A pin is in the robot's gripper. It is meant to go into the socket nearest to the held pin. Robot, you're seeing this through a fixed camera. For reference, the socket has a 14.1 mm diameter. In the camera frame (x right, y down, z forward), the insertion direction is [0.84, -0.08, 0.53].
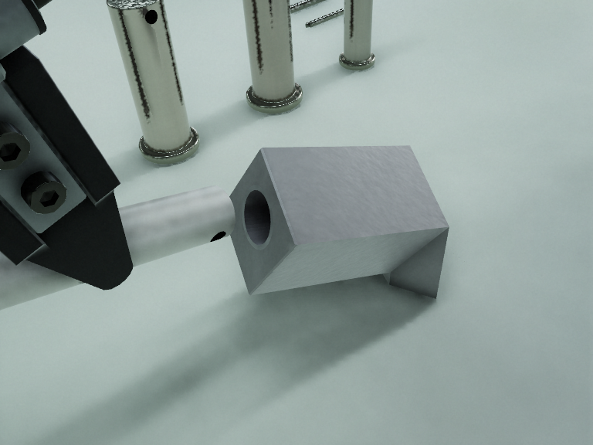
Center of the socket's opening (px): (256, 217)
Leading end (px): (218, 211)
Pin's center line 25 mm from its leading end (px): (130, 236)
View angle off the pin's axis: 54.1 degrees
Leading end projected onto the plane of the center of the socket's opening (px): (250, 208)

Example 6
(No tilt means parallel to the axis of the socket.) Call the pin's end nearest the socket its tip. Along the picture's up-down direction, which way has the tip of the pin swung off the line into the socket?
Upward

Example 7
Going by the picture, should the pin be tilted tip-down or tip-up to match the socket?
tip-down

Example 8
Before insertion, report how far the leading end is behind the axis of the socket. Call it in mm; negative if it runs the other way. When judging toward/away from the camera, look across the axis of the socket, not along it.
3.0

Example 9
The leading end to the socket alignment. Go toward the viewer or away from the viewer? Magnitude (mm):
Toward, 3.0 mm

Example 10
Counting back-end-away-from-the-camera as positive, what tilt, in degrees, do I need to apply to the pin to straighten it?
11.8 degrees

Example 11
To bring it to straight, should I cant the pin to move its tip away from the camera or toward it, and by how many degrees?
Tip toward the camera, 11.8°
